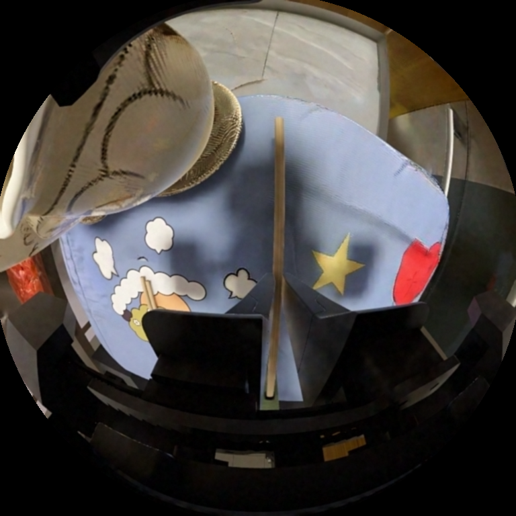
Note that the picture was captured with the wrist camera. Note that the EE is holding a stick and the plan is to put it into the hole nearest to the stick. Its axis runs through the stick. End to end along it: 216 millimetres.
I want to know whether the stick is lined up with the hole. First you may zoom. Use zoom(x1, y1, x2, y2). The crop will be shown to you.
zoom(200, 350, 300, 450)
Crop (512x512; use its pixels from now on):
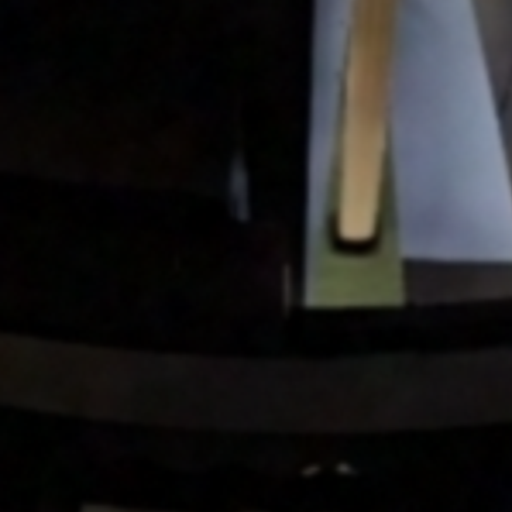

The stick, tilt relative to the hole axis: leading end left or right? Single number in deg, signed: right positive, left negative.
7

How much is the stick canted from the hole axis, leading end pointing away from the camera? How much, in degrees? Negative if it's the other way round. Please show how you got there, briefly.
Leading end at (356, 227)
50 mm back along its center line: (369, 71)
If it were straight, that would be at (400, 103)
The difference has a component of 25.2 px farther from the camera
At about 5.3 px/mm, that's 25.2 / 5.3 = 4.8 mm
Its tail end leans asin(4.8 / 50) = 6° that way, so its leading end points closer to the camera
Answer: -6

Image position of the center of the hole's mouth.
(354, 233)

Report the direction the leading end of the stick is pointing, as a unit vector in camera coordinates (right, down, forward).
[0.00, 0.96, 0.29]

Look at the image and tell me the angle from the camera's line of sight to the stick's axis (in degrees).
30°

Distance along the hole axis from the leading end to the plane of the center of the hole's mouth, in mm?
1.5 mm

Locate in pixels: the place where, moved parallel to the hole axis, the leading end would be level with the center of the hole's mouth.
(355, 230)

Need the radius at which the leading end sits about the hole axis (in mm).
0.7 mm
